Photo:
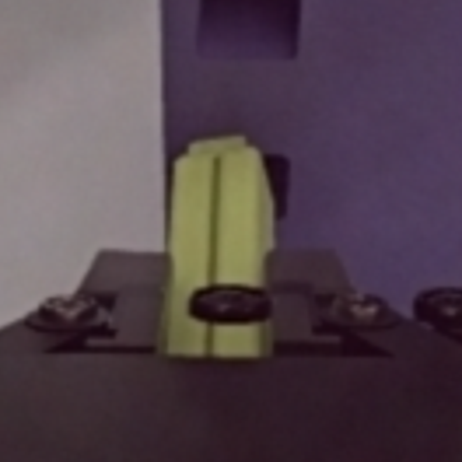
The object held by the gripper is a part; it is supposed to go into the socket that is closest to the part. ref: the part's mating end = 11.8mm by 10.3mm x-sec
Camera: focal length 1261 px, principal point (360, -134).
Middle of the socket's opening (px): (242, 188)
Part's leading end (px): (224, 162)
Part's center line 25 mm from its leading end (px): (218, 336)
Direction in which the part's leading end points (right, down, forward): [-0.06, -0.57, 0.82]
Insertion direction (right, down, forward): [-0.06, -0.61, 0.79]
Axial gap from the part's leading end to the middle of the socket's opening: 2.7 mm
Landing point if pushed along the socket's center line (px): (224, 144)
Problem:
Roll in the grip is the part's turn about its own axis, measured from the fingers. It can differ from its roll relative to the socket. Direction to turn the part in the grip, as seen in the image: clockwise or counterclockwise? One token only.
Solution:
clockwise
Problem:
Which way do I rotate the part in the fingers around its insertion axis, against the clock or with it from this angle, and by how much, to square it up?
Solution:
With the clock, 12°
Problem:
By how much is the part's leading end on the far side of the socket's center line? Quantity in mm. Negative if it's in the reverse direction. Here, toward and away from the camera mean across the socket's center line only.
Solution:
-8.7
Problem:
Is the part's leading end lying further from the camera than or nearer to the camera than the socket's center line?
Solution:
Nearer
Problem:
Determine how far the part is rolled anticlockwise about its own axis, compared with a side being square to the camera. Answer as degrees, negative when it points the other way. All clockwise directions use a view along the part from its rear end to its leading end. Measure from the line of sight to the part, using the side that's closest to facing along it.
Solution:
13
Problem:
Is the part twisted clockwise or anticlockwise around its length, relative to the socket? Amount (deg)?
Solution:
Anticlockwise, 12°
